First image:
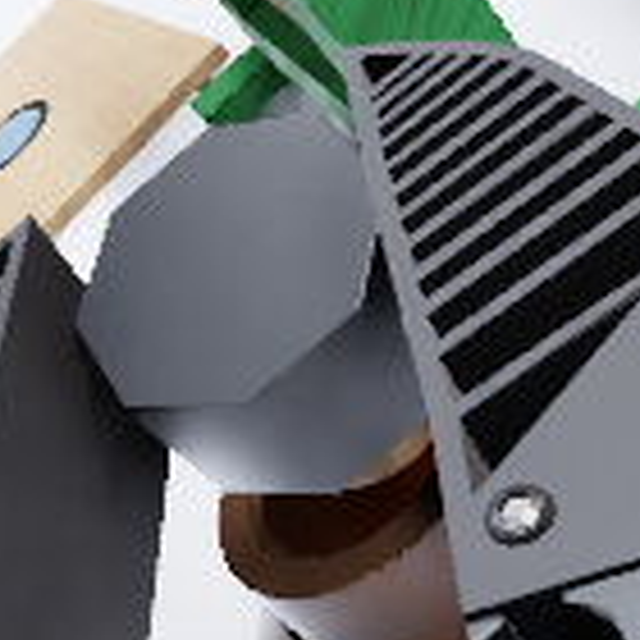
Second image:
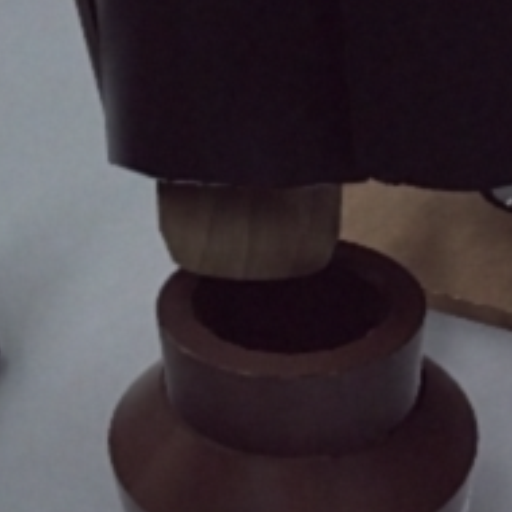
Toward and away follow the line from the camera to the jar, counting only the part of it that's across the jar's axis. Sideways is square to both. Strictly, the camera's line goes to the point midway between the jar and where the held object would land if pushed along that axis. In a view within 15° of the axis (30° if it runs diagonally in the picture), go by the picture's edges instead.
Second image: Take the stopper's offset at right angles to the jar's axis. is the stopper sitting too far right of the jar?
no
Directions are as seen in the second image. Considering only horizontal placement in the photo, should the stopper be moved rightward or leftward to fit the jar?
It should be moved rightward.
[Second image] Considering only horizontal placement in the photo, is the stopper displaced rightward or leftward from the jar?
It's displaced leftward.
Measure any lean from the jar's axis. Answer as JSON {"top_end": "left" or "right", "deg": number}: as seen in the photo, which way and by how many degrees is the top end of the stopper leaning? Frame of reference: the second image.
{"top_end": "right", "deg": 2.8}
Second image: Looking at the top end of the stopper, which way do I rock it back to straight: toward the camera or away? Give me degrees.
Toward the camera, 15.3°
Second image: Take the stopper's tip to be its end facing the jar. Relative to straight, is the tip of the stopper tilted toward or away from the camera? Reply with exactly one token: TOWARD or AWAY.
TOWARD
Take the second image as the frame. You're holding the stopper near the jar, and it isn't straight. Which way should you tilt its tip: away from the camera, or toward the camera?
away
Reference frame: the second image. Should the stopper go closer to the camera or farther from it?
Closer
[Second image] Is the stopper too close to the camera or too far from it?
Too far
